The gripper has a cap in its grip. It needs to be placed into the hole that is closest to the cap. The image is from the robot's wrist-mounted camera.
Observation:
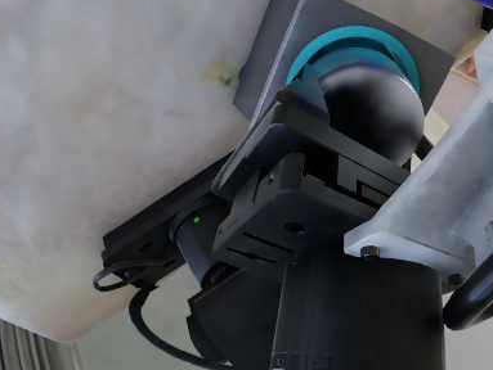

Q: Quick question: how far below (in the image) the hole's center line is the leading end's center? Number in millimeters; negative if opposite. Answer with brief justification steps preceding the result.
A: Leading end at [352, 102], hole at [355, 95]
Gap along the axis ≈ 5.0 mm
Pushed straight in, it lands at [350, 100]
Its miss has a component of 4.6 px toward the bottom of the picture
Scale that way ≈ 1.53 px/mm
Offset = 4.6 / 1.53 = 3.0 mm
Answer: 3.0
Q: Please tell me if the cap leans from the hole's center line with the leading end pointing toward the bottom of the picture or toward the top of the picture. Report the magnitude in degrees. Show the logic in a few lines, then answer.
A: Leading end at [352, 102]
30 mm back along its center line: [361, 127]
If it were straight, that would be at [363, 122]
The difference has a component of 5.2 px toward the bottom of the picture
At about 1.76 px/mm, that's 5.2 / 1.76 = 3.0 mm
Its back end leans asin(3.0 / 30) = 6° that way, so its leading end points toward the top of the picture
Answer: 6° up
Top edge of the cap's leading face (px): [355, 47]
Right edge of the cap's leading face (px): [406, 102]
